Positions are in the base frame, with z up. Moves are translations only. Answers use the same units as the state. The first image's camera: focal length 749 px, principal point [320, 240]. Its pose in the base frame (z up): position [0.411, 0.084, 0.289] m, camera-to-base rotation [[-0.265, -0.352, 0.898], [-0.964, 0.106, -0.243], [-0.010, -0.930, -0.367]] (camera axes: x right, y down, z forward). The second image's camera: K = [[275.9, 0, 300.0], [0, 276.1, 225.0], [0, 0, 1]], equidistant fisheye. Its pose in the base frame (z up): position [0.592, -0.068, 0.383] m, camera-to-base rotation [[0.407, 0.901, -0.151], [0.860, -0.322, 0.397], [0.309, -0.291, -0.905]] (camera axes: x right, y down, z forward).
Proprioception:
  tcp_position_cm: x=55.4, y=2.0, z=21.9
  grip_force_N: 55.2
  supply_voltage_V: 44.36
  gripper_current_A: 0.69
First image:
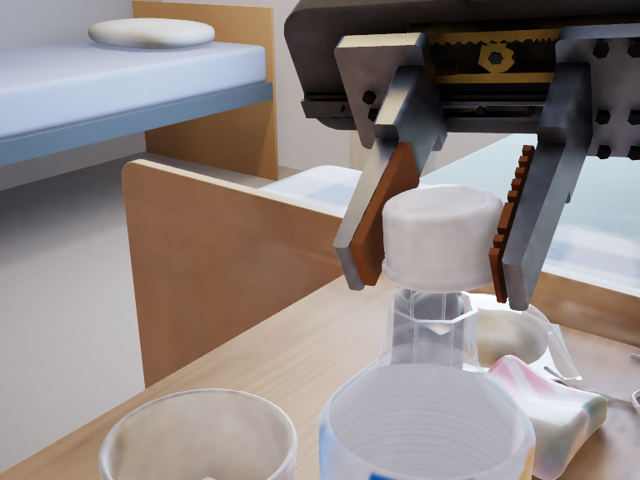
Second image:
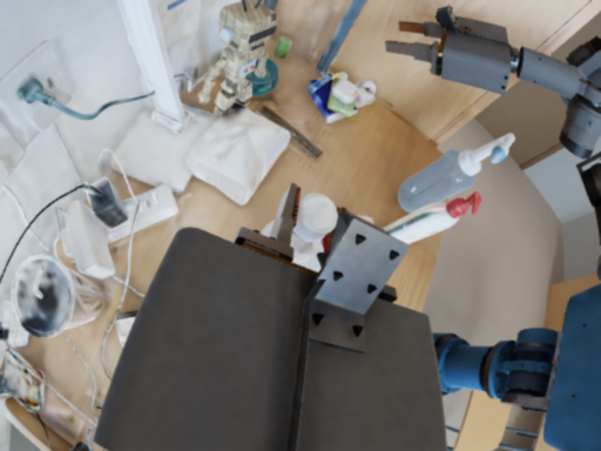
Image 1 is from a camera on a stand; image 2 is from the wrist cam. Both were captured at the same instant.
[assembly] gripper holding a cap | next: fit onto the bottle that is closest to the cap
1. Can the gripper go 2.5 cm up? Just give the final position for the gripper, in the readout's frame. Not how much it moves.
x=55.4, y=2.0, z=24.4
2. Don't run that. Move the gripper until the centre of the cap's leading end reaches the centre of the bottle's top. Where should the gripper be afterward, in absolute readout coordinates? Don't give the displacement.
x=56.4, y=1.8, z=20.5
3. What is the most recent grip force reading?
55.2 N
